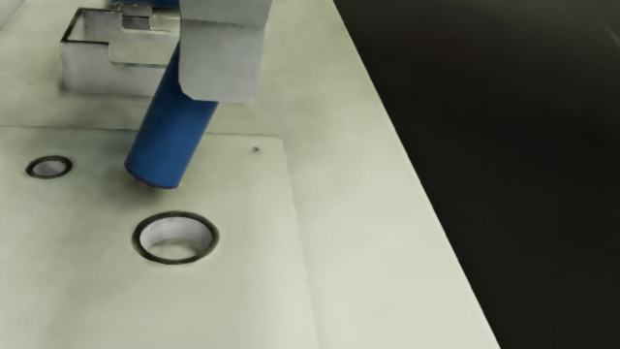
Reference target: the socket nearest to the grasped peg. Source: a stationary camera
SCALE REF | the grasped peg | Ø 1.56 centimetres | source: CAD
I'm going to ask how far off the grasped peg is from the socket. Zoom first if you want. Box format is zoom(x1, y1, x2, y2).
zoom(20, 40, 290, 310)
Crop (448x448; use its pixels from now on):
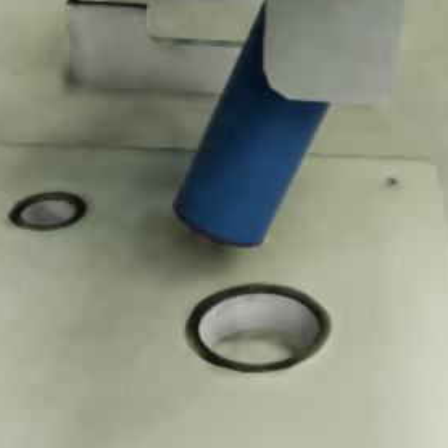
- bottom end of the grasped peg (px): (217, 222)
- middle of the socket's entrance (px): (259, 325)
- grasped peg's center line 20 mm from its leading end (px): (268, 115)
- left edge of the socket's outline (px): (198, 327)
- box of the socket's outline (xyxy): [198, 290, 318, 363]
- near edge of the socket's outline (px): (261, 363)
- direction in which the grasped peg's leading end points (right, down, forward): [-0.47, 0.83, 0.29]
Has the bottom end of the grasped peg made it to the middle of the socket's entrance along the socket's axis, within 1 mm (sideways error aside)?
no
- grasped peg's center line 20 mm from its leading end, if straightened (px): (214, 112)
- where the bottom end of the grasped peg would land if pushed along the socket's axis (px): (219, 277)
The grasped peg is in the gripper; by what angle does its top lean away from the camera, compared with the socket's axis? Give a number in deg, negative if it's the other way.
8
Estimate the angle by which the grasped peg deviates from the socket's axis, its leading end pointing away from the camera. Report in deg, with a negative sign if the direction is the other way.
-8
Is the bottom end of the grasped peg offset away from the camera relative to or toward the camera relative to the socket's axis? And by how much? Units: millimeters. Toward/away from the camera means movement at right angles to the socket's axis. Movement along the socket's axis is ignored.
away, 13.1 mm
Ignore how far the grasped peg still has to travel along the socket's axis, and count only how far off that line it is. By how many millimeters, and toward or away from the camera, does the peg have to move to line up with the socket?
13.1 mm toward the camera.
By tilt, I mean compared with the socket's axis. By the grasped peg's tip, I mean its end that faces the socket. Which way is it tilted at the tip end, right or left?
left
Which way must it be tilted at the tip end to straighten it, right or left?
right
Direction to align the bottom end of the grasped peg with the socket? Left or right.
right
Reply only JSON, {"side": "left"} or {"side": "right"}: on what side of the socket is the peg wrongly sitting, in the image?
{"side": "left"}
